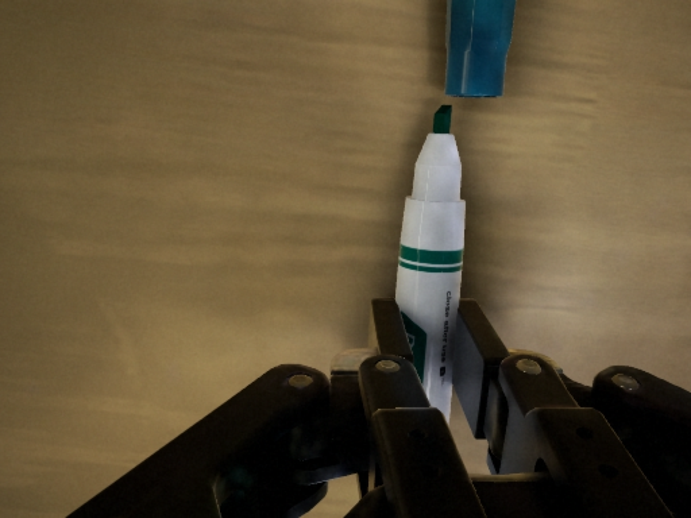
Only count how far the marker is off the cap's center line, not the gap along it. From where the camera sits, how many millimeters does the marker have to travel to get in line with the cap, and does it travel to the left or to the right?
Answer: 7.0 mm, to the right
